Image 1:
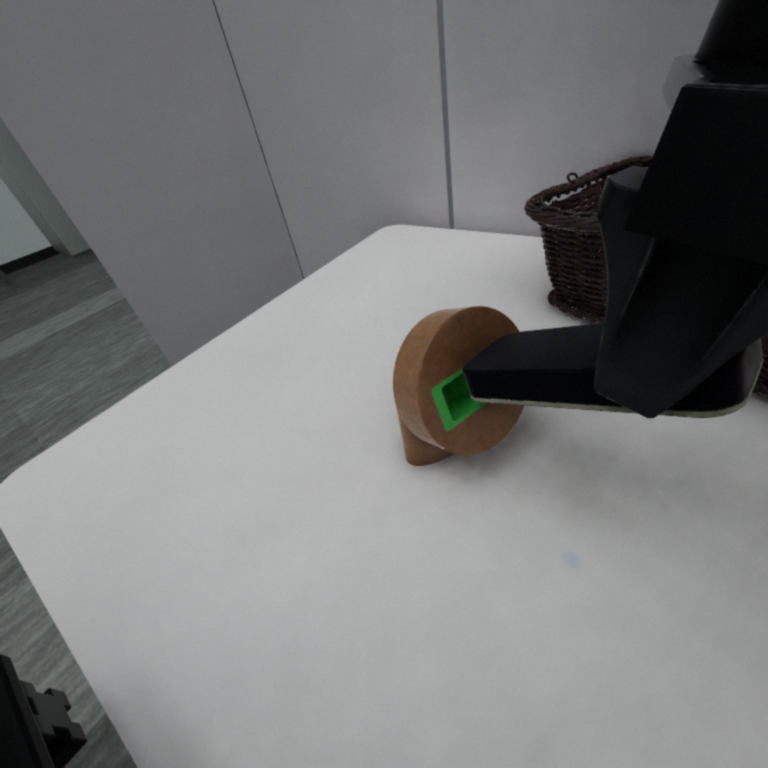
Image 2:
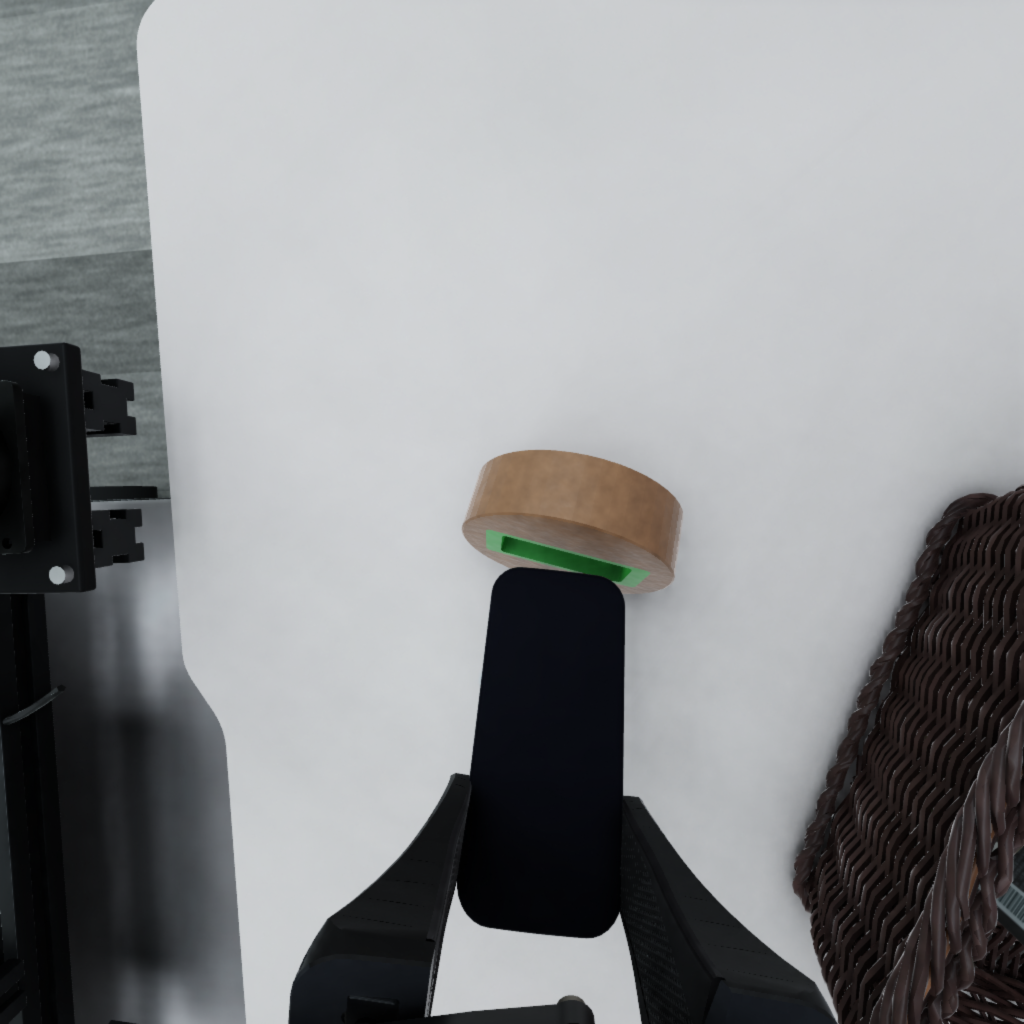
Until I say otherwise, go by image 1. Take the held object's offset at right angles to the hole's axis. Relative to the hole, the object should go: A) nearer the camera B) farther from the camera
B
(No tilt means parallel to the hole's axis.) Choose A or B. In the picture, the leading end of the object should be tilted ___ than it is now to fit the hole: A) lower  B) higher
B
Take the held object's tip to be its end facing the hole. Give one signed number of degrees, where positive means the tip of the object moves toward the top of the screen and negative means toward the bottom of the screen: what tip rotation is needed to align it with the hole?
6
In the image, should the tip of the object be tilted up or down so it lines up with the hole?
up
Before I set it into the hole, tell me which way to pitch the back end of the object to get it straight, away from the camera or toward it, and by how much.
Toward the camera by 7°
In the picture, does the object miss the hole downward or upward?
It misses upward in the picture.
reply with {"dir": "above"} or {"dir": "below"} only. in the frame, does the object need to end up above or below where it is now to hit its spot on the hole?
{"dir": "below"}
